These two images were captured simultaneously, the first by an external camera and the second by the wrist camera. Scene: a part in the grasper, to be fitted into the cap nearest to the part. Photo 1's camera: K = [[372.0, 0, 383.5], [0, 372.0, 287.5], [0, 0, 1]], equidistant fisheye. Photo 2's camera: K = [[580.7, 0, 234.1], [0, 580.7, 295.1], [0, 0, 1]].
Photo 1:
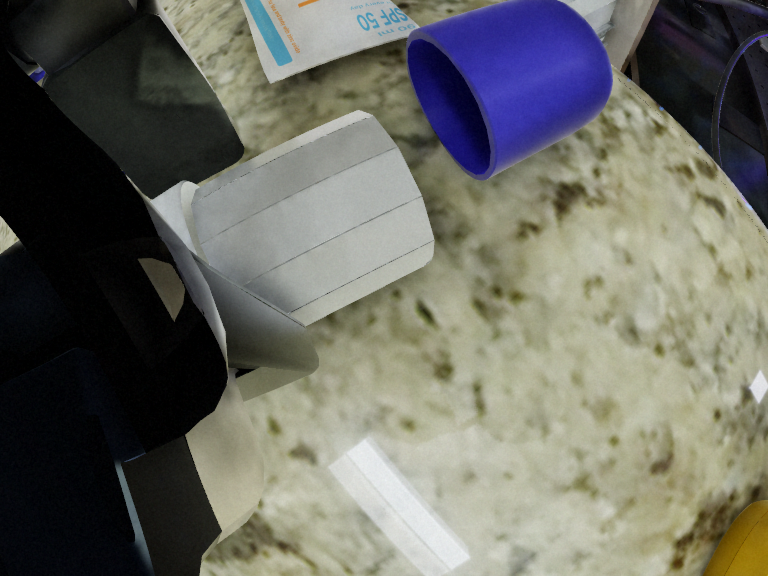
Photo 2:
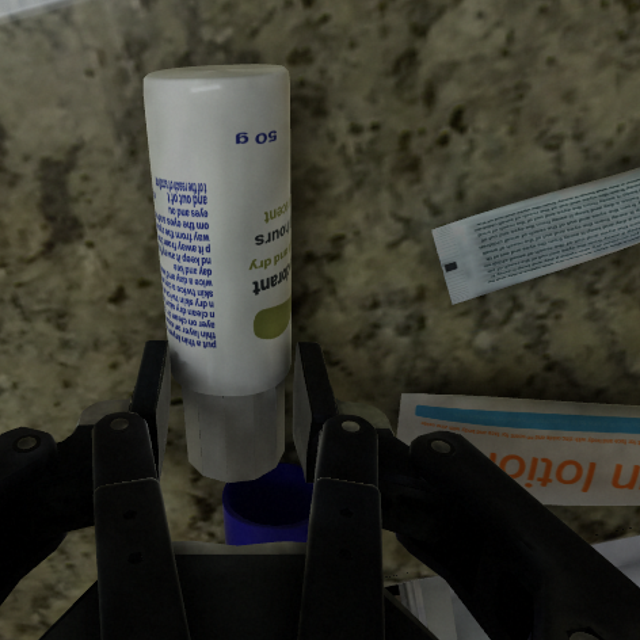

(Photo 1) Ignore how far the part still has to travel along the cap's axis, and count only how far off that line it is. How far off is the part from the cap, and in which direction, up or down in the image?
10 mm down
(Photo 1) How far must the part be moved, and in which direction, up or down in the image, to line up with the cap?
10 mm up
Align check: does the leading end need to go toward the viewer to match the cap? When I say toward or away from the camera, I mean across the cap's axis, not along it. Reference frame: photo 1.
No
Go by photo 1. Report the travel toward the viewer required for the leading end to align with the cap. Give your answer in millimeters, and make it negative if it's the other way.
-9
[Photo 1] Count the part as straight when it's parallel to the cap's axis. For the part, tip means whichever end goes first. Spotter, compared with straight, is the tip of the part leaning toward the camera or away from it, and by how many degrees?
Away from the camera, 7°
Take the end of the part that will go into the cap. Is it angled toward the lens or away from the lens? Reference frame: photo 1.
Away from the lens
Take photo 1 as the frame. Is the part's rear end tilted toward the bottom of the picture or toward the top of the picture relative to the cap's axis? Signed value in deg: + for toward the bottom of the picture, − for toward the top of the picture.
-4
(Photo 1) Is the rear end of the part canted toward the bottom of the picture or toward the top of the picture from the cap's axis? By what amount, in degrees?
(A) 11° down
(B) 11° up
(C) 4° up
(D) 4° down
C
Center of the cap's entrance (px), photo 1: (446, 108)
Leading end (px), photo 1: (392, 187)
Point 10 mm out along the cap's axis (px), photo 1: (407, 126)
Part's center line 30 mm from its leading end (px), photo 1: (251, 257)
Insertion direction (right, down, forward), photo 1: [0.88, -0.48, -0.04]
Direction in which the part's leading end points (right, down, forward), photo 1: [0.89, -0.46, 0.09]
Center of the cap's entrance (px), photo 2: (275, 492)
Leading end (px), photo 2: (235, 447)
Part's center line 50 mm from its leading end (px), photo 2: (228, 314)
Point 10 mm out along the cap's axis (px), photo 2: (274, 467)
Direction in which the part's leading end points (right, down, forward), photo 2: [0.04, 0.90, 0.44]
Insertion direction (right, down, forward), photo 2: [0.03, 0.95, 0.32]
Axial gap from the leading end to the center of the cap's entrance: 20 mm
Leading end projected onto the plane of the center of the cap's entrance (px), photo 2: (237, 498)
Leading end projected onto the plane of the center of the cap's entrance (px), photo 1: (480, 142)
